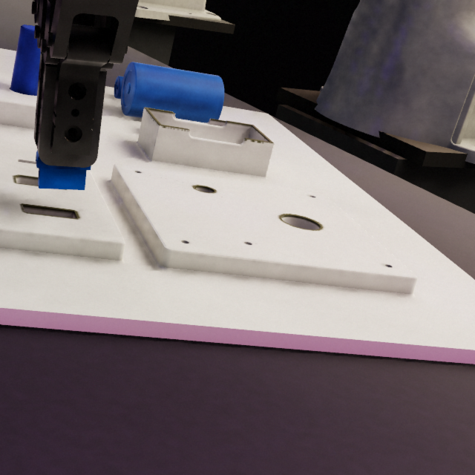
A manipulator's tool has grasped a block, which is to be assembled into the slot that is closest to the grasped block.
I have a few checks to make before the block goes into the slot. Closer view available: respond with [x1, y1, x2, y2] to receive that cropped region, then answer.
[10, 140, 140, 270]
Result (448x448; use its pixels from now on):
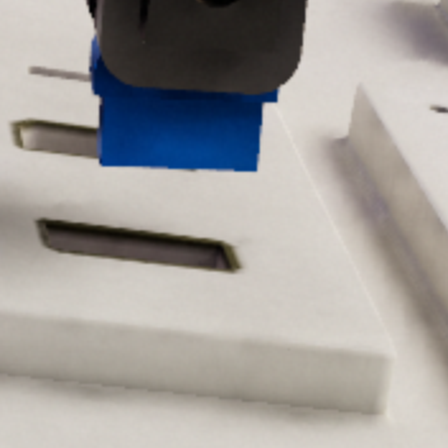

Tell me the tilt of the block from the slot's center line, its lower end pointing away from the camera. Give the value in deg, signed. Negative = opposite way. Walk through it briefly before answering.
Lower end at x=176, y=160
10 mm back along its center line: x=183, y=75
If it were straight, that would be at x=192, y=76
The difference has a component of 0.6 px closer to the camera
At about 2.39 px/mm, that's 0.6 / 2.39 = 0.3 mm
Its tail end leans asin(0.3 / 10) = 2° that way, so its lower end points farther from the camera
=> 2

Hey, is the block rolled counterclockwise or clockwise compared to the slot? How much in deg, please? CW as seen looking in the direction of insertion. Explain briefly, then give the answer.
Across its lower end, its midline runs from x=97, y=156 to x=255, y=163
Matched to the slot, that would run from x=97, y=157 to x=255, y=163
So it's rolled about 1° clockwise
=> 1° clockwise

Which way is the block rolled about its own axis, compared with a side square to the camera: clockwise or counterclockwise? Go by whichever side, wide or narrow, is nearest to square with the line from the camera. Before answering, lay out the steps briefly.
Across its lower end, its midline runs from x=97, y=156 to x=255, y=163
Square to the camera, that would run from x=96, y=153 to x=256, y=167
So it's rolled about 8° counterclockwise
=> Counterclockwise

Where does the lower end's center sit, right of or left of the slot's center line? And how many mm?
2.5 mm right

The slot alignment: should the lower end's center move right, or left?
Left

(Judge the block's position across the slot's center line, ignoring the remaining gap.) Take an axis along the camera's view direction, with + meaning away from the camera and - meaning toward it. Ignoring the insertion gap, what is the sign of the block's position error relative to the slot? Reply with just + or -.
+

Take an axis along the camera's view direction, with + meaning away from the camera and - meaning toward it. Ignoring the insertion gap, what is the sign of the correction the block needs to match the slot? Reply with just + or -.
-

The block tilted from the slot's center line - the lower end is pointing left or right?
Right

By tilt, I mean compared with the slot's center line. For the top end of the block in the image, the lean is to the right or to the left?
left
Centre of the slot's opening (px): x=138, y=245
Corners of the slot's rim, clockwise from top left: x=44, y=221, x=221, y=243, x=232, y=269, x=52, y=247
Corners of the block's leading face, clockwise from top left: x=94, y=147, x=251, y=154, x=259, y=172, x=100, y=166
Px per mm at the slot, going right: 9.0
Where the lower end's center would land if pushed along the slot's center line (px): x=162, y=240
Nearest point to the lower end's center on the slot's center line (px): x=153, y=164
